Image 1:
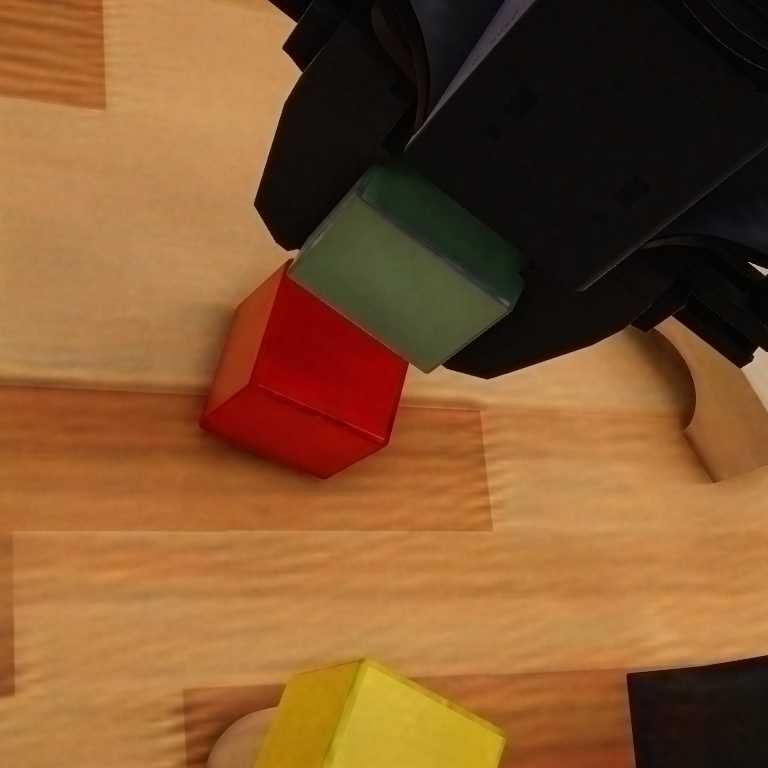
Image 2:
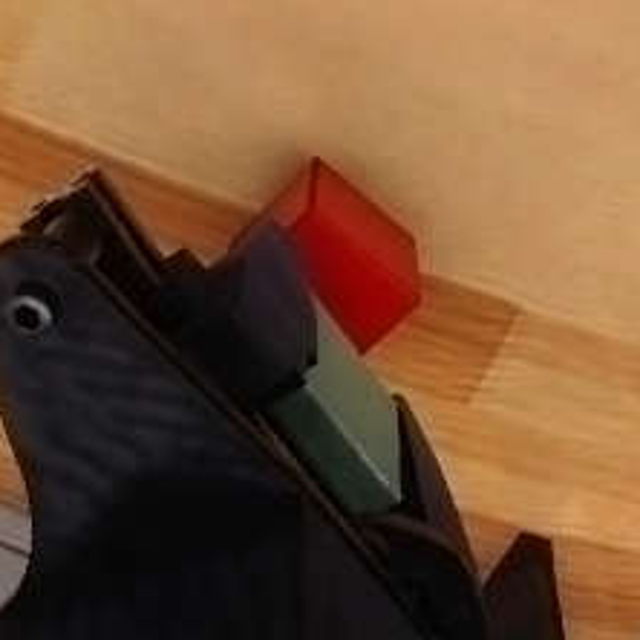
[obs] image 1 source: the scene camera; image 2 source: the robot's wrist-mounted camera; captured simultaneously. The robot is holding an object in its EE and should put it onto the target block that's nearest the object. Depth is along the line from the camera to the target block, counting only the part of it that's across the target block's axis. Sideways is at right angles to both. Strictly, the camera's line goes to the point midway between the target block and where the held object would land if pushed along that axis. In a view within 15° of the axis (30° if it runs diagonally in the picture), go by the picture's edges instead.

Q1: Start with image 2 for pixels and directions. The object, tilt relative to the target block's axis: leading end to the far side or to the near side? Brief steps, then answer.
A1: Leading end at [275, 383]
10 mm back along its center line: [270, 414]
If it were straight, that would be at [270, 418]
The difference has a component of 3.3 px to the near side
At about 5.17 px/mm, that's 3.3 / 5.17 = 0.6 mm
Its rear end leans asin(0.6 / 10) = 3° that way, so its leading end points to the far side
Answer: far side
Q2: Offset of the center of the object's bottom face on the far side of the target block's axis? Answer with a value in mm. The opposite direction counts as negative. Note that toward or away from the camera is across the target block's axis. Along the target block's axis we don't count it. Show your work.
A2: Image 2: leading end at [275, 383], target block at [317, 305]
Image 1: leading end at [392, 263], target block at [340, 350]
Let g be the gap along the axis, d the offset away from image 2's camera, and s the offset to the right in image 2
s ≈ -6.1 mm
In image 2 it looks 13.3 mm out along the axis: 0.49 g + 0.87 d + 0.03 s = 13.3
In image 1 it looks 15.6 mm out along the axis: 0.52 g - 0.28 d + 0.81 s = 15.6
Solving: g = 36.7 mm, d = -5.2 mm
Answer: -5.2
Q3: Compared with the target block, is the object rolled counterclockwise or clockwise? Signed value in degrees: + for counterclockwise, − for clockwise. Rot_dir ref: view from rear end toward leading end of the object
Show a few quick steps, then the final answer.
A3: Across its leading end, its midline runs from [203, 422] to [350, 340]
Matched to the target block, that would run from [218, 436] to [336, 325]
So it's rolled about 14° clockwise
Answer: -14
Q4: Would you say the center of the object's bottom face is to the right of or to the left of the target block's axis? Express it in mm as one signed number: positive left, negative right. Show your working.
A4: Leading end at [275, 383], target block at [317, 305]
Gap along the axis ≈ 36.5 mm
Pushed straight on, it lands at [288, 279]
Its miss has a component of 31.2 px left
Scale that way ≈ 5.14 px/mm
Offset = 31.2 / 5.14 = 6.1 mm
Answer: 6.1
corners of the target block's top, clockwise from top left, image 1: [291, 253], [423, 315], [390, 447], [249, 387]
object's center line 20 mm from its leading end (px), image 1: [447, 210]
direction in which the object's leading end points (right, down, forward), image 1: [-0.43, 0.34, 0.84]
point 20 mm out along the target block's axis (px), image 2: [313, 359]
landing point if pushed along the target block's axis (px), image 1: [304, 331]
